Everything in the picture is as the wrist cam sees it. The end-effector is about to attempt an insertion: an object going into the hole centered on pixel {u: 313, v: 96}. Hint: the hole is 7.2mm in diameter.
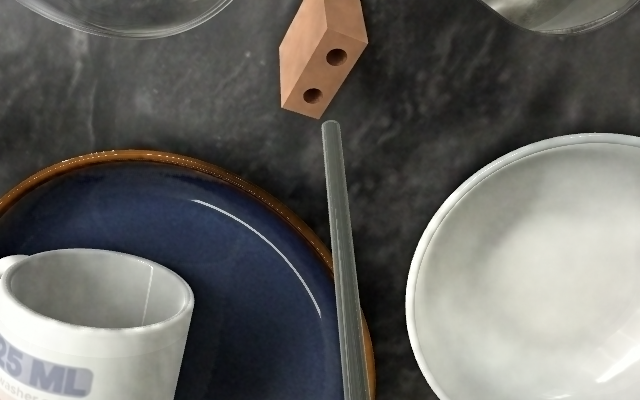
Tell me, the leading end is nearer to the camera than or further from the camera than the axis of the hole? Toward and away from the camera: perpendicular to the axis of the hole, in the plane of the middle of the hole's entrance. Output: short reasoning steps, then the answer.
Leading end at x=330, y=126, hole at x=313, y=96
Gap along the axis ≈ 8.6 mm
Pushed straight in, it lands at x=328, y=110
Its miss has a component of 15.9 px further from the camera
Scale that way ≈ 2.07 px/mm
Offset = 15.9 / 2.07 = 7.7 mm
So: Further
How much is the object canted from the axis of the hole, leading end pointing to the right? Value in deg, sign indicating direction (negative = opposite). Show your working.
Leading end at x=330, y=126
50 mm back along its center line: x=341, y=240
If it were straight, that would be at x=343, y=239
The difference has a component of 1.3 px to the left
At about 3.24 px/mm, that's 1.3 / 3.24 = 0.4 mm
Its tail end leans asin(0.4 / 50) = 0° that way
So: 0
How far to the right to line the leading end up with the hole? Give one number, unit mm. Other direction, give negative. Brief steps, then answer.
Leading end at x=330, y=126, hole at x=313, y=96
Gap along the axis ≈ 8.6 mm
Pushed straight in, it lands at x=328, y=110
Its miss has a component of 14.2 px to the right
Scale that way ≈ 2.73 px/mm
Offset = 14.2 / 2.73 = 5.2 mm
So: -5.2
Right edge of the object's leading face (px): x=339, y=125
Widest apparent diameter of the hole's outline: 20 px
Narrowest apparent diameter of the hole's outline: 15 px
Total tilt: 1°
